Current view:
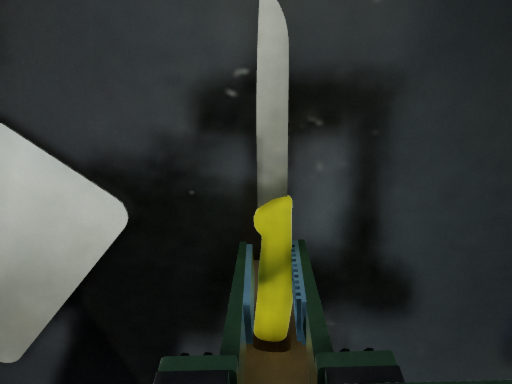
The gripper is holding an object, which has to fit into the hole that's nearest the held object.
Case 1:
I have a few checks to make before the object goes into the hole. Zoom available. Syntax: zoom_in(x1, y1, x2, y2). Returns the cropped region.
zoom_in(170, 200, 350, 380)
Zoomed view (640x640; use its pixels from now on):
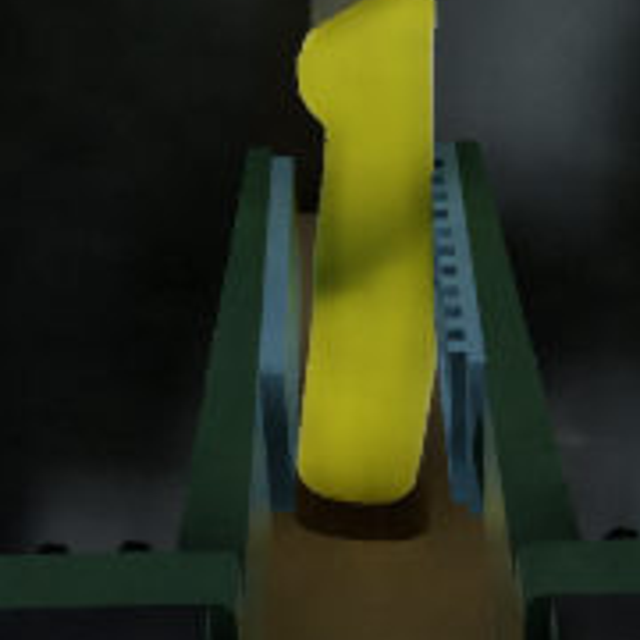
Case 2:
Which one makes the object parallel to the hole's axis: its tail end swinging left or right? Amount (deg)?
0 degrees
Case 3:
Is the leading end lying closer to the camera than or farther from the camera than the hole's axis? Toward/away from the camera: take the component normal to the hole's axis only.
farther
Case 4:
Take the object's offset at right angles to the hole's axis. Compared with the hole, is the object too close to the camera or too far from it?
Too far
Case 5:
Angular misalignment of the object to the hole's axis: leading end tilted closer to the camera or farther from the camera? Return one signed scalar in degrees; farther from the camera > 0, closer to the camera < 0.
0
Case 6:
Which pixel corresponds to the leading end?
[360, 492]
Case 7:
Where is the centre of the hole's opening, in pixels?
[361, 504]
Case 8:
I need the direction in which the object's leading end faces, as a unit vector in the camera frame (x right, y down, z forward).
[-0.01, 0.88, 0.47]
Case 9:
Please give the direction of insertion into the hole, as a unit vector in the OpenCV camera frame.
[-0.01, 0.88, 0.48]
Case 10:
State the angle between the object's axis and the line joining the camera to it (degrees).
42 degrees
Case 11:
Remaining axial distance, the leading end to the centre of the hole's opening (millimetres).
1.0 mm
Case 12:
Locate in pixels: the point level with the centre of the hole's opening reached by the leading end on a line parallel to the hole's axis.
[360, 496]
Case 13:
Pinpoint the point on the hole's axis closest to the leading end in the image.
[362, 500]
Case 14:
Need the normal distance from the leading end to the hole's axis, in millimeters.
1.6 mm
